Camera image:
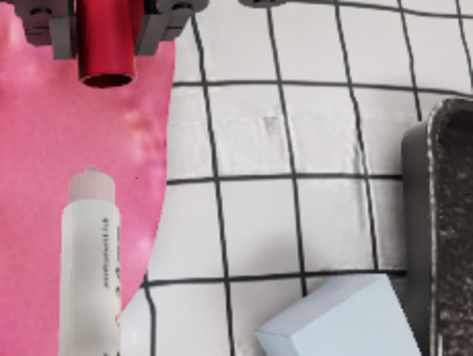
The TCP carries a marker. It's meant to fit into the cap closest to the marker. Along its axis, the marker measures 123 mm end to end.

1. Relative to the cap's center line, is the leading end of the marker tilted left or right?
Right
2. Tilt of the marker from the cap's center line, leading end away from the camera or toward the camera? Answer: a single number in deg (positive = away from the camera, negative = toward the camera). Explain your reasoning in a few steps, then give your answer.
If it were straight, the marker would be seen about 81° from end-on
It's seen about 54° from end-on
Its tail end leans 81 - 54 = 27° toward the camera, so its leading end points away from the camera
Final answer: +27
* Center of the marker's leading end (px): [91, 166]
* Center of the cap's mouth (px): [107, 80]
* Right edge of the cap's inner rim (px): [132, 79]
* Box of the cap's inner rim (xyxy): [82, 73, 132, 87]
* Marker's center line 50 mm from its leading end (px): [90, 333]
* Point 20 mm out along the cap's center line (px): [112, 148]
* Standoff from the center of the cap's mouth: 25.1 mm
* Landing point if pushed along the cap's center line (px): [85, 81]
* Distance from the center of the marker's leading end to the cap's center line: 6.1 mm
